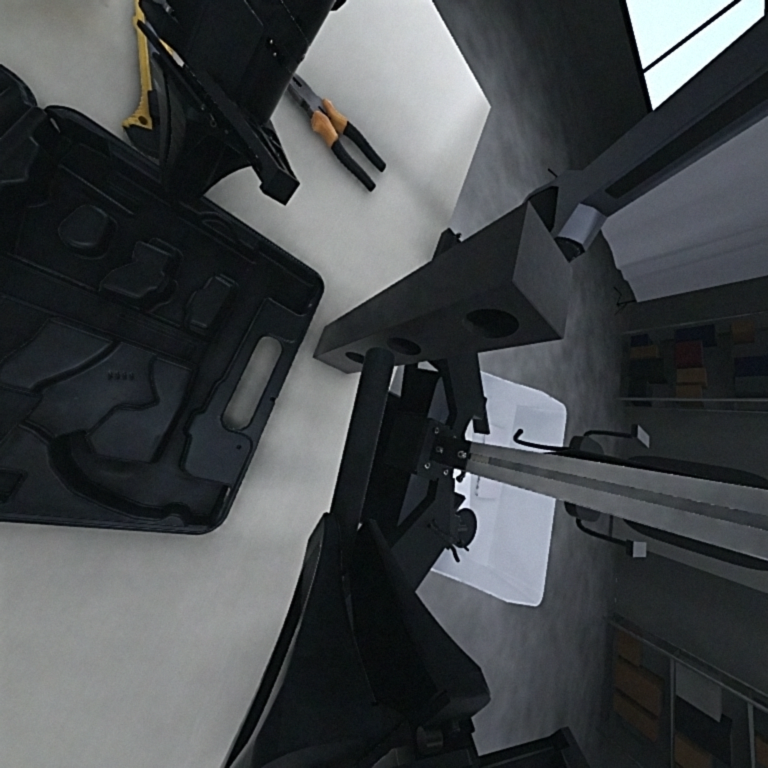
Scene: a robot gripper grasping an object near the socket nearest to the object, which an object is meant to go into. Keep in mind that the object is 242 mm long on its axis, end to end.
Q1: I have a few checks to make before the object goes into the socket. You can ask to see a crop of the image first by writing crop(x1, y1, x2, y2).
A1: crop(280, 250, 480, 450)
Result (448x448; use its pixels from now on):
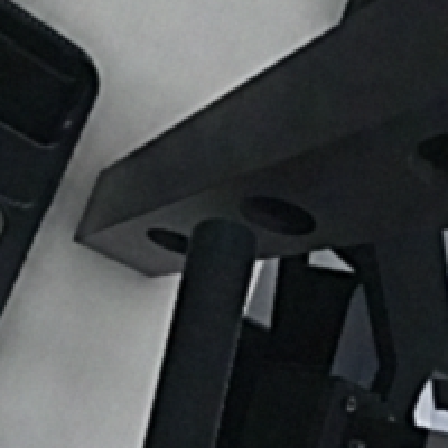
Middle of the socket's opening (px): (276, 217)
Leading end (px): (225, 235)
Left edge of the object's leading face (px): (192, 227)
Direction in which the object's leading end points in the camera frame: [0.18, -0.86, 0.47]
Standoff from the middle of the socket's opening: 13.1 mm
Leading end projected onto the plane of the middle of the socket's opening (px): (237, 200)
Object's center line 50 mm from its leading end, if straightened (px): (177, 382)
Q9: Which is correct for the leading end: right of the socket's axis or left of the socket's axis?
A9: Left
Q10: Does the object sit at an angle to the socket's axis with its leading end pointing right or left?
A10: Left
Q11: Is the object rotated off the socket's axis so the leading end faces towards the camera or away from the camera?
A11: Away
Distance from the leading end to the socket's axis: 14.7 mm
